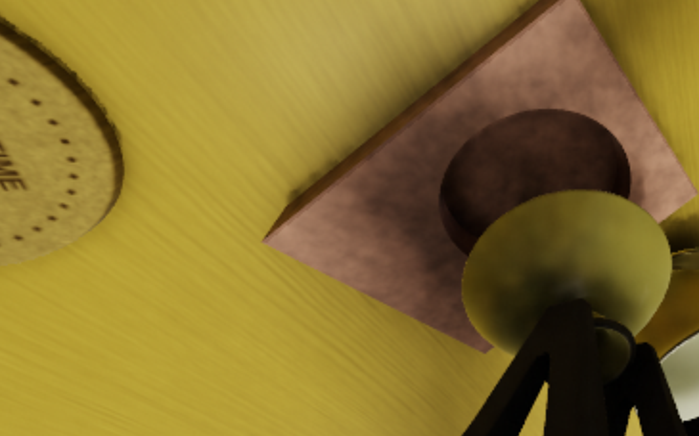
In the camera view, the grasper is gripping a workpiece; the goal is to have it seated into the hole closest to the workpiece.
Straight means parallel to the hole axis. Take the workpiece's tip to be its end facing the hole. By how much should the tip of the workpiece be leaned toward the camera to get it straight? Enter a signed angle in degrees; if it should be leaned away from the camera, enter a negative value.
8°
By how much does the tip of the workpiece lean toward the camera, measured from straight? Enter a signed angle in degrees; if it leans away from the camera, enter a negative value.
-8°
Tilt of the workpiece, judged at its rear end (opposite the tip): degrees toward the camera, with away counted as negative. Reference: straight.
8°
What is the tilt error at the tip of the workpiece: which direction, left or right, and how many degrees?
Right, 5°
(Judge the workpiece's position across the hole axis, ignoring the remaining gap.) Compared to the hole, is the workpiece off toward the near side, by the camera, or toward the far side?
Toward the far side, 16.5 mm.
